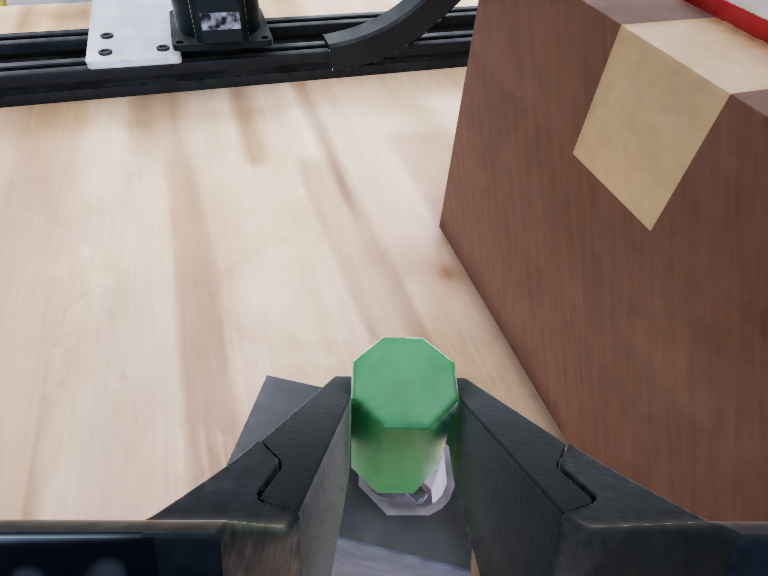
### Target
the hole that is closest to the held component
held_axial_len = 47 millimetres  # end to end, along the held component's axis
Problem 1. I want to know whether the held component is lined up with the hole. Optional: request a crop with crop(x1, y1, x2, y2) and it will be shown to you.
crop(250, 346, 480, 576)
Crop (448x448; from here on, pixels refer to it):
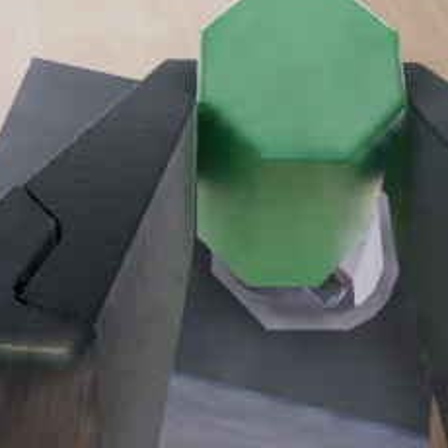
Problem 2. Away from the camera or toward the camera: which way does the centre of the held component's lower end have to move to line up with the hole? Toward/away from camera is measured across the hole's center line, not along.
Away
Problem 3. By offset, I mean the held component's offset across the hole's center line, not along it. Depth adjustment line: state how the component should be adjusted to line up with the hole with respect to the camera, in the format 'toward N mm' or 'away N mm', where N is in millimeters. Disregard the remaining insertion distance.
away 3 mm
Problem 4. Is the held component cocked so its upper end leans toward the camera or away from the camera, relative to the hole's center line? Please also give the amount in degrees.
Toward, 1°
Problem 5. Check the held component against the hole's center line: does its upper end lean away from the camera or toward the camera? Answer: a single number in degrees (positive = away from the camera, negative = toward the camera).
-1
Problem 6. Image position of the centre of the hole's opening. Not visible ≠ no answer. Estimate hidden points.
(303, 234)
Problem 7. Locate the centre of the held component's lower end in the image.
(273, 248)
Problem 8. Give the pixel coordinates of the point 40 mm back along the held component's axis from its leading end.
(296, 97)
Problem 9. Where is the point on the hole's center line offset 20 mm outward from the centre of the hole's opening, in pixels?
(317, 165)
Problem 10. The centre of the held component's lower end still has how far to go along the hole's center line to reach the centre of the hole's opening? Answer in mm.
1 mm
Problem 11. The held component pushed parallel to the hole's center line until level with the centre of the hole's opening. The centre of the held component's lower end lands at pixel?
(273, 250)
